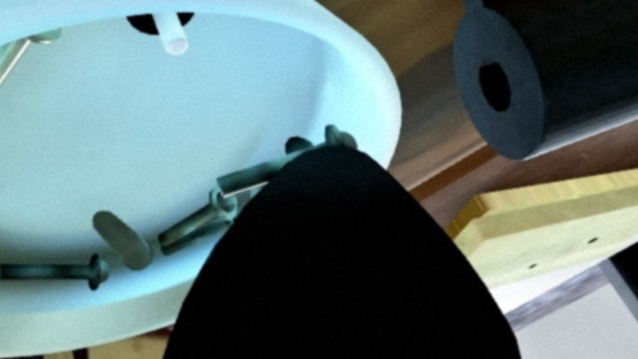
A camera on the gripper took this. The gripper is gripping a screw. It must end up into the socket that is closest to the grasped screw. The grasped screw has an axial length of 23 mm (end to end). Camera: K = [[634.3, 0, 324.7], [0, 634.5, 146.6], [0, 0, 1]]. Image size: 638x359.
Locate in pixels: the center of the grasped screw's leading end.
[356, 142]
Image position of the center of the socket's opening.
[494, 85]
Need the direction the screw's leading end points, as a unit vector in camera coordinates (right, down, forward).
[0.92, -0.31, 0.24]
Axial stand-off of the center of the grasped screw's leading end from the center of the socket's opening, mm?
26.5 mm
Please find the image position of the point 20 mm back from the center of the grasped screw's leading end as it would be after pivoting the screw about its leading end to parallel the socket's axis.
[236, 183]
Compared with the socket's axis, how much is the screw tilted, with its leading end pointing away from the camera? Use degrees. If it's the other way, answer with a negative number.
1
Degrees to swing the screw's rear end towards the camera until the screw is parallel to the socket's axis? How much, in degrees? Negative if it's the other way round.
-1
